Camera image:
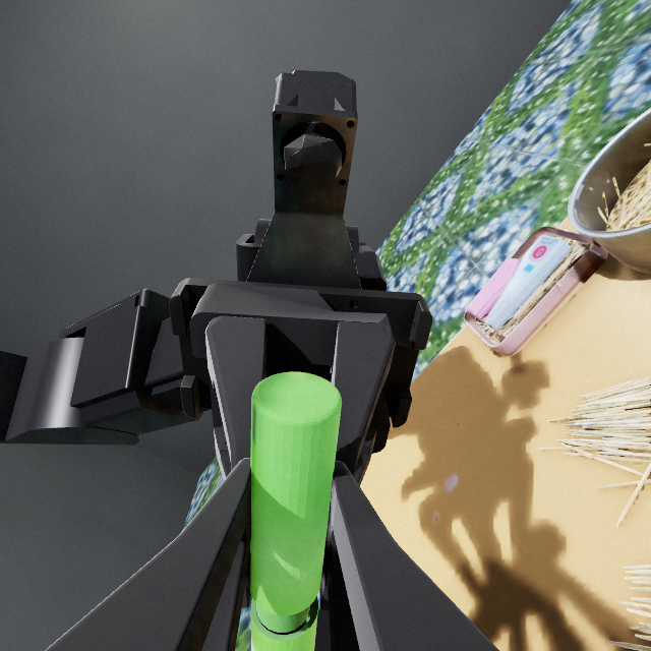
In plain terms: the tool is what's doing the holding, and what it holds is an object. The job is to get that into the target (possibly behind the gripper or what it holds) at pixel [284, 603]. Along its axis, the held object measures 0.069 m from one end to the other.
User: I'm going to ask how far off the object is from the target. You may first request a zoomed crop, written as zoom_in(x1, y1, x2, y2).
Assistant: zoom_in(180, 401, 430, 651)
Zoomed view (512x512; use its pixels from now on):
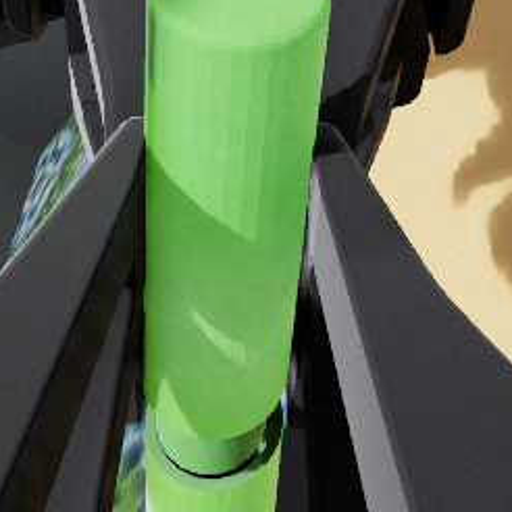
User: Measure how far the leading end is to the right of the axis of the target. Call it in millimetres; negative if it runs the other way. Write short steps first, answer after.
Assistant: Leading end at [211, 416], target at [214, 415]
Gap along the axis ≈ 2.8 mm
Pushed straight in, it lands at [210, 429]
Its miss has a component of 2.9 px left
Scale that way ≈ 7.35 px/mm
Offset = 2.9 / 7.35 = 0.4 mm
Answer: -0.4
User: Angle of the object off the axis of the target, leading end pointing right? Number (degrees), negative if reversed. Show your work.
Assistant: Leading end at [211, 416]
50 mm back along its center line: [230, 124]
If it were straight, that would be at [223, 129]
The difference has a component of 6.9 px right
At about 9.06 px/mm, that's 6.9 / 9.06 = 0.8 mm
Its rear end leans asin(0.8 / 50) = 1° that way, so its leading end points left
Answer: -1
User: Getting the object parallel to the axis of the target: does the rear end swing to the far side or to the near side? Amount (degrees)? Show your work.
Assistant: If it were straight, the object would be seen about 32° from end-on
It's seen about 33° from end-on
Its rear end leans 33 - 32 = 1° to the far side, so its leading end points to the near side
Answer: 1 deg to the near side
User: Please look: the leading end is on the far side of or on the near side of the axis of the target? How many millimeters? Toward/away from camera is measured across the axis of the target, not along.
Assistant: 1.8 mm to the near side
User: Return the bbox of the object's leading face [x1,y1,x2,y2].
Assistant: [156, 364, 265, 474]
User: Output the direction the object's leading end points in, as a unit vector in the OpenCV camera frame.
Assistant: [-0.08, 0.91, 0.40]
